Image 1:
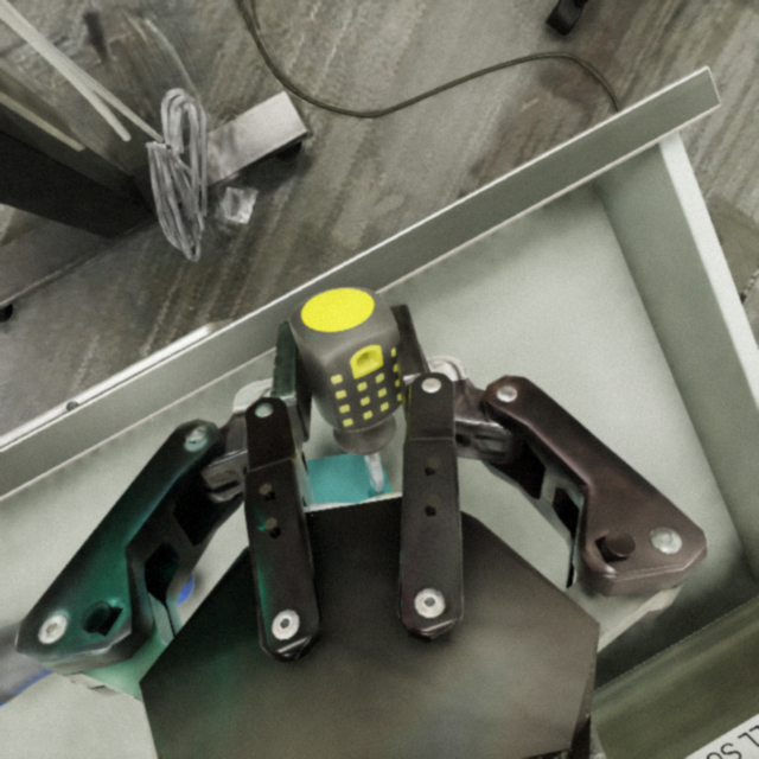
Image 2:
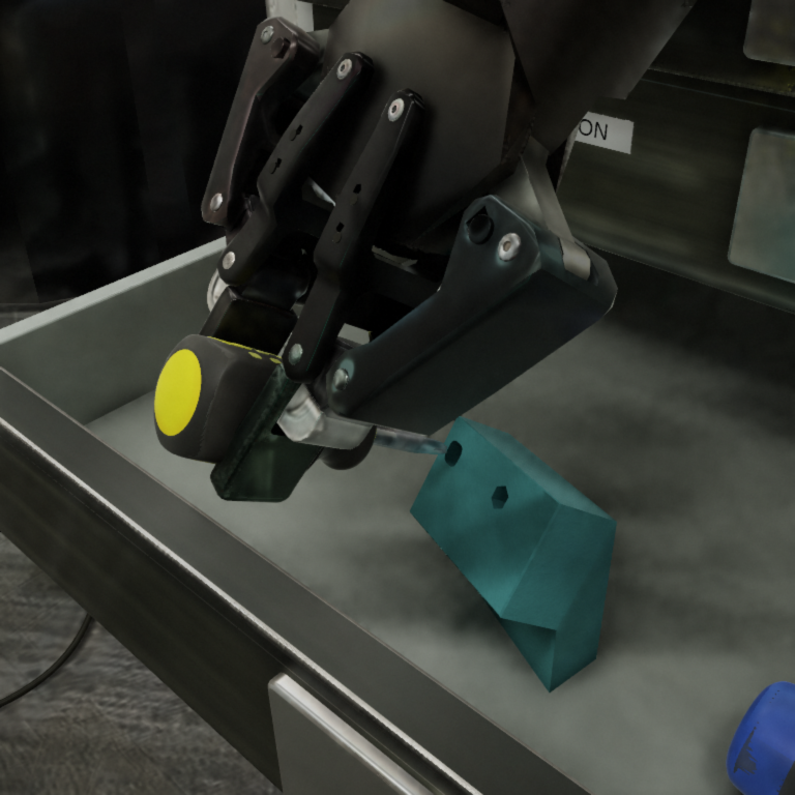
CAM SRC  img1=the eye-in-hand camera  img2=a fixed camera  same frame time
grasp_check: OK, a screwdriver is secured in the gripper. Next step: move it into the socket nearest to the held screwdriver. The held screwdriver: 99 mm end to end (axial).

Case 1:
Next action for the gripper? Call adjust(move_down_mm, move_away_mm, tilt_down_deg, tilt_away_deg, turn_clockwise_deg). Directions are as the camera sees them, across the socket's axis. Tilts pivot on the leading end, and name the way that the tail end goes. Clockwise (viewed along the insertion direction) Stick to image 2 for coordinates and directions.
adjust(0.3, -0.7, -4, 11, 0)
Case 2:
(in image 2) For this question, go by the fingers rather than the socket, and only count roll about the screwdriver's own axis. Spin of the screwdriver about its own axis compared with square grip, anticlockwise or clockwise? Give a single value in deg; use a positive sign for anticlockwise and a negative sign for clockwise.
34.5
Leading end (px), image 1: (379, 490)
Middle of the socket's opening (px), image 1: (376, 494)
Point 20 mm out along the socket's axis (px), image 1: (380, 466)
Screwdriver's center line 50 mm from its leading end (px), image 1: (361, 414)
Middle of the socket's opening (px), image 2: (453, 453)
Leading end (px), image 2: (444, 449)
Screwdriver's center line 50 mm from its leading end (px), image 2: (323, 422)
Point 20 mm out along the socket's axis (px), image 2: (402, 436)
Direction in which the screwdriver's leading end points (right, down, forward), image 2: [0.72, 0.19, 0.67]
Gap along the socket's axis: 3.1 mm
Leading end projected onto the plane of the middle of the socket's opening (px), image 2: (452, 452)
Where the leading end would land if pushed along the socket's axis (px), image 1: (378, 494)
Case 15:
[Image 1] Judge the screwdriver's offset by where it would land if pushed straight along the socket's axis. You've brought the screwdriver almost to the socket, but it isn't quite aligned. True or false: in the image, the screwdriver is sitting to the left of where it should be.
False
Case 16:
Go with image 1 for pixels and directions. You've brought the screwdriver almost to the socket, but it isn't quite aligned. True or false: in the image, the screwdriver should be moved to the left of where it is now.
True
